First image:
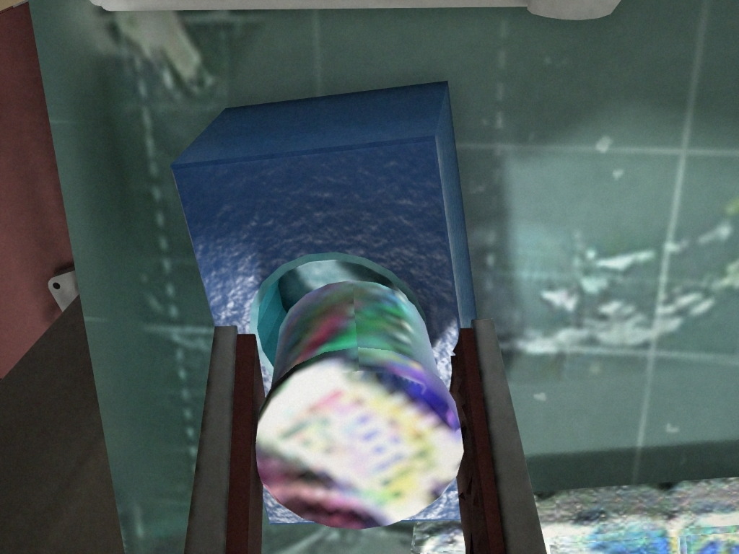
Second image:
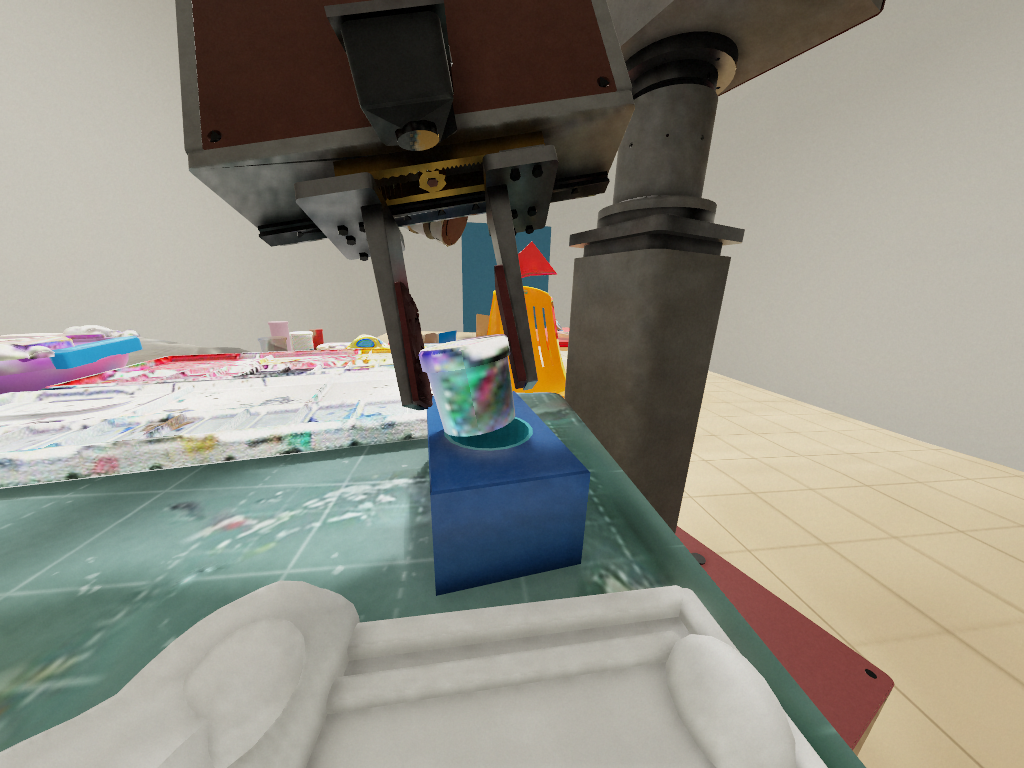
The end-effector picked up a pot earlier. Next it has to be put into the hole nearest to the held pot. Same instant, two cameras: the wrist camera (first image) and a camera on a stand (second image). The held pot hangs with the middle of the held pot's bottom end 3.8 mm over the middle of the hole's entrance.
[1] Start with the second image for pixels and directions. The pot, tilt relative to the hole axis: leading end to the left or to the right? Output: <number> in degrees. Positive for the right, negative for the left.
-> 11.1
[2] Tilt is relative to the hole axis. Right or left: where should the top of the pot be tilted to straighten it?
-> right
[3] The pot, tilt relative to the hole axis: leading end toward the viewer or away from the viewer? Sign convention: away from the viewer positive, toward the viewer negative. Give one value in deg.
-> -3.1
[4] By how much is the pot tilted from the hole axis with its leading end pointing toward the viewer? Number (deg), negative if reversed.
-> 3.1
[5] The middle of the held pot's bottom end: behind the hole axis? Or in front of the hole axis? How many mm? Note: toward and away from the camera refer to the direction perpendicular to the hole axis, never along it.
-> 0 mm
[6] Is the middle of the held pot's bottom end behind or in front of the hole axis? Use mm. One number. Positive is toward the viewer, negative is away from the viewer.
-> 0
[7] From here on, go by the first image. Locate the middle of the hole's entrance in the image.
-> [338, 334]
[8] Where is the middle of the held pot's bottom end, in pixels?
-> [352, 344]
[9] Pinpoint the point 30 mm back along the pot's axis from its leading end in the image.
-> [359, 454]
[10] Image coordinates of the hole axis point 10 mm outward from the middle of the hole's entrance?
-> [328, 362]
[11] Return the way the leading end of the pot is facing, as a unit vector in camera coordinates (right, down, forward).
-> [-0.05, -0.51, 0.86]
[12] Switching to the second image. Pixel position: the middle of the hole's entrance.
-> [488, 429]
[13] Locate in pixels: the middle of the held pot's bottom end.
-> [479, 421]
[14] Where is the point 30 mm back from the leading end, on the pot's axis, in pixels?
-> [463, 344]
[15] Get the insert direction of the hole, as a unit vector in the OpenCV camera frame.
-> [-0.02, 0.96, 0.28]
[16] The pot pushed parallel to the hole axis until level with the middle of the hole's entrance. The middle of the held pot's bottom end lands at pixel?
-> [480, 429]
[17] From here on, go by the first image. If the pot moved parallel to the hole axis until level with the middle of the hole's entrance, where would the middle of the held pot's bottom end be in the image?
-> [355, 333]
